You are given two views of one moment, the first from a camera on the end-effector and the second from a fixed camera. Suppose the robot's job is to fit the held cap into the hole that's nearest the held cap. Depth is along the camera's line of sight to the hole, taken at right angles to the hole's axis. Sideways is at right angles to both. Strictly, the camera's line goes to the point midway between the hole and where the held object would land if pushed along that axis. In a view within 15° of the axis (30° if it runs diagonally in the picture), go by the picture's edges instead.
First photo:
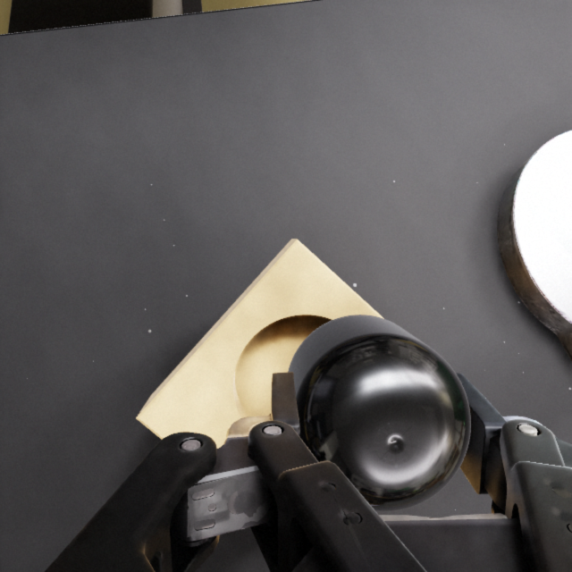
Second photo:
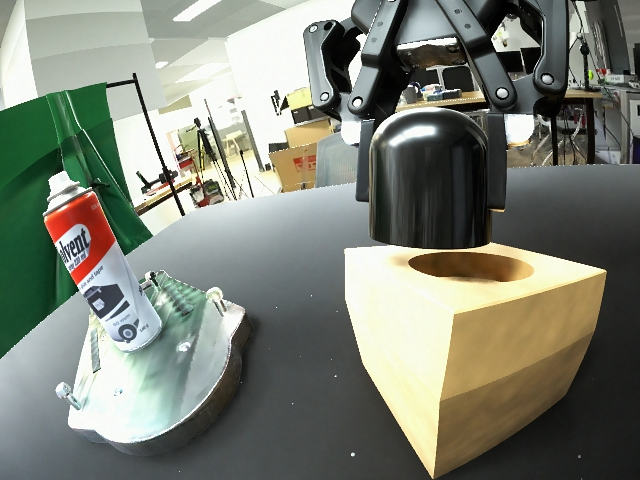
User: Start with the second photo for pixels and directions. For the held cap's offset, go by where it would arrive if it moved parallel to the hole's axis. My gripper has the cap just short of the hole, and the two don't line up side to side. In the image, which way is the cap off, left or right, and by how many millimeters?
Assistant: Left, 18.8 mm
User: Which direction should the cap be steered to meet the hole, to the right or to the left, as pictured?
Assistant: It should be steered to the right.
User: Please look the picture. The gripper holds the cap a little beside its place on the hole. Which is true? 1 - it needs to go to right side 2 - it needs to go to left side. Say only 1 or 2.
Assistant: 1
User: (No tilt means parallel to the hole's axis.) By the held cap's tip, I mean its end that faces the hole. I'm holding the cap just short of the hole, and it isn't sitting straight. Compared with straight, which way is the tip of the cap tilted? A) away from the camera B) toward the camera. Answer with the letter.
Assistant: A
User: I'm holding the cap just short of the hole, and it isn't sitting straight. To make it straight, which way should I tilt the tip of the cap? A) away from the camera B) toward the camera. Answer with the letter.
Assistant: B
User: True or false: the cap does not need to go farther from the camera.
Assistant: True
